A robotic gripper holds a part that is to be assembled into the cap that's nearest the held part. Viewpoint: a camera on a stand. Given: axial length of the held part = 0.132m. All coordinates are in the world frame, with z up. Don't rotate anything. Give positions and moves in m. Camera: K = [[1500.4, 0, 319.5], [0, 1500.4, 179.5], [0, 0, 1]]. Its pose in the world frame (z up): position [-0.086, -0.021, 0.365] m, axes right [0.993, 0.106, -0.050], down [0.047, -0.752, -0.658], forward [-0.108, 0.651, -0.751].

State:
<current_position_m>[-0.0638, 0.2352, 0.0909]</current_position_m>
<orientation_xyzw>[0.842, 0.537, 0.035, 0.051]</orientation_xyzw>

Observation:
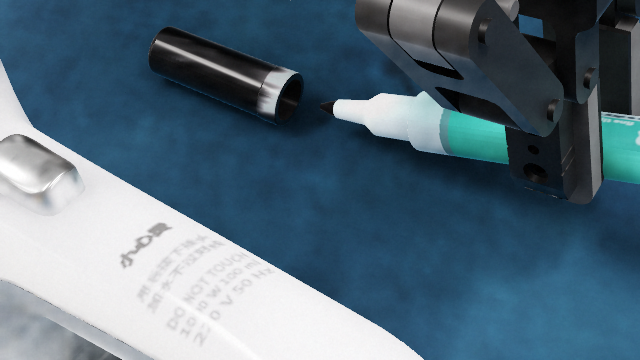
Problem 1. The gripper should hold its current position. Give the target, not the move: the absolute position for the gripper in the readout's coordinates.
[-0.0638, 0.2352, 0.0909]

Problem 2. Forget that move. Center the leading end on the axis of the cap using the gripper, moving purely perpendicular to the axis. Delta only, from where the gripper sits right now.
[-0.0001, -0.0002, -0.0022]
